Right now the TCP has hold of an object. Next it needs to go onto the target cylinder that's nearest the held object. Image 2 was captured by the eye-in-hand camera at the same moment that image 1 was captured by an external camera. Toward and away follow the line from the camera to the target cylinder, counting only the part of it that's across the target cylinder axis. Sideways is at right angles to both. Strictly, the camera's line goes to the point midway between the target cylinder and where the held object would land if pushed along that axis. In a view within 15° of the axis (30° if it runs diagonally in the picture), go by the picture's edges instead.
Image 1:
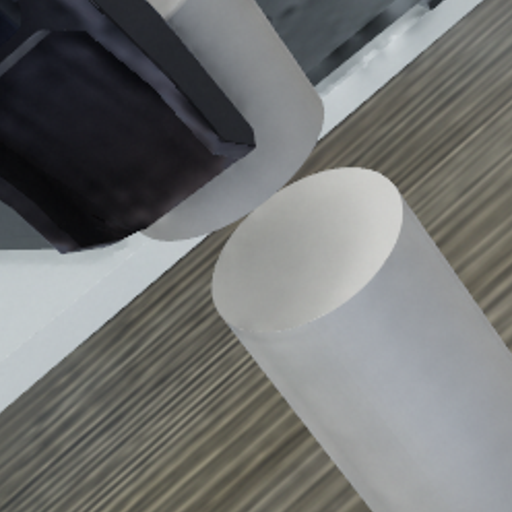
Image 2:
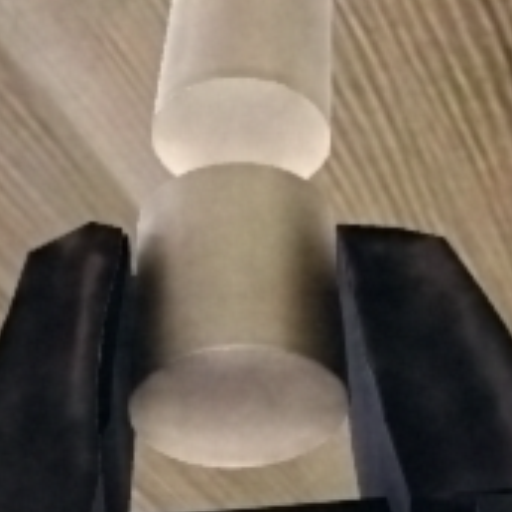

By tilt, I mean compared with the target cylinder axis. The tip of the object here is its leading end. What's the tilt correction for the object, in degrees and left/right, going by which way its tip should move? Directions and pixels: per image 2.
4° right
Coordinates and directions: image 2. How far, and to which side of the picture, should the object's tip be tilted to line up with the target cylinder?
4° to the right
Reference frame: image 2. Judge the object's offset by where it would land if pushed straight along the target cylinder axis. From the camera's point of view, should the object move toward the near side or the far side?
Toward the far side.
